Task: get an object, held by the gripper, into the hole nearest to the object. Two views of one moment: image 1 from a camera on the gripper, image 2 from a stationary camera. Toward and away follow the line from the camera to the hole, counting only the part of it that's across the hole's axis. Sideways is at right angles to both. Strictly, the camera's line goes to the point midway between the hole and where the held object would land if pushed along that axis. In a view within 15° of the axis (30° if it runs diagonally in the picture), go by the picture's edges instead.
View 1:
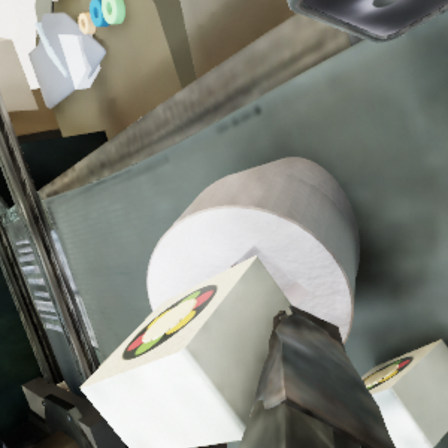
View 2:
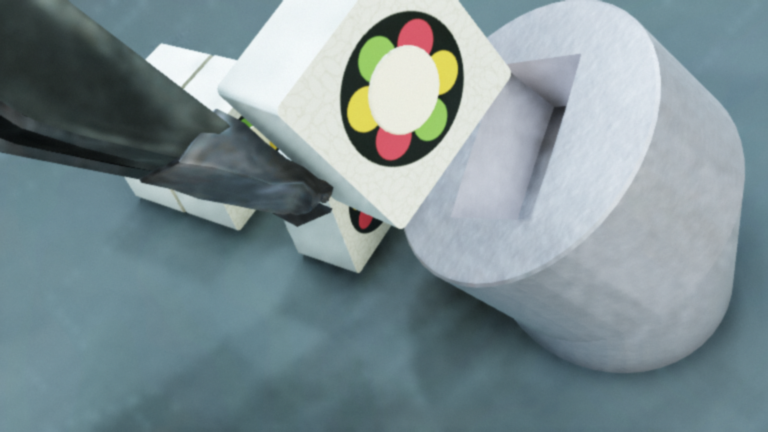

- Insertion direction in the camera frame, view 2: [0.70, 0.40, 0.59]
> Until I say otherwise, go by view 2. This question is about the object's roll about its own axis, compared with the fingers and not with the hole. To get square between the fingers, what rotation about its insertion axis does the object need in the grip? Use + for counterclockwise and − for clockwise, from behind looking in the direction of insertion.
11°
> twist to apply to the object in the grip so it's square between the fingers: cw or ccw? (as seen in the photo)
ccw
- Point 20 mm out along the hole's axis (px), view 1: (229, 338)
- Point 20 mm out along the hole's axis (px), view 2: (459, 96)
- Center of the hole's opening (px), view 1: (243, 304)
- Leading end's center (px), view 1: (228, 311)
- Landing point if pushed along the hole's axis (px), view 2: (524, 208)
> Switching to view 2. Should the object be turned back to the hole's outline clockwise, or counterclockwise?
counterclockwise
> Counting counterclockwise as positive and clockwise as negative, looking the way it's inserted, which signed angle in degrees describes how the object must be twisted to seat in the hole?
13°
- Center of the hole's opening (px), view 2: (514, 137)
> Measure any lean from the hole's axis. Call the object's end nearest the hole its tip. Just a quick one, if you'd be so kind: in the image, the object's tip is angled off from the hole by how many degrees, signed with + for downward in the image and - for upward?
+11°
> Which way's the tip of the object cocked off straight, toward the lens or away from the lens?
Away
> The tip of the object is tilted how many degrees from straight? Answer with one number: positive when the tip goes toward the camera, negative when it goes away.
-2°
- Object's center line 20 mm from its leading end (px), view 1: (193, 358)
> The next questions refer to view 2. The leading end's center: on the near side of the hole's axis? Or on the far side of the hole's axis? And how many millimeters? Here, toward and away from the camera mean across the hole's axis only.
17.0 mm to the near side
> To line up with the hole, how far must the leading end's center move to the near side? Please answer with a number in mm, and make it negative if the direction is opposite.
-17.0
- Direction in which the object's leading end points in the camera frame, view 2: [0.57, 0.53, 0.63]
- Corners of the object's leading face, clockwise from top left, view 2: (442, 58), (513, 73), (401, 232), (338, 203)
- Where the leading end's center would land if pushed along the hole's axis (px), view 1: (254, 255)
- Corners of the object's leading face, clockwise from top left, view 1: (162, 301), (258, 253), (307, 322), (205, 357)
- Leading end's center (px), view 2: (423, 139)
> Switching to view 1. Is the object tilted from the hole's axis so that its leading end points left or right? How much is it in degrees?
9° right
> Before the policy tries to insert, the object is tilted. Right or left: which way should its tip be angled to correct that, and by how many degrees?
Left, 9 degrees
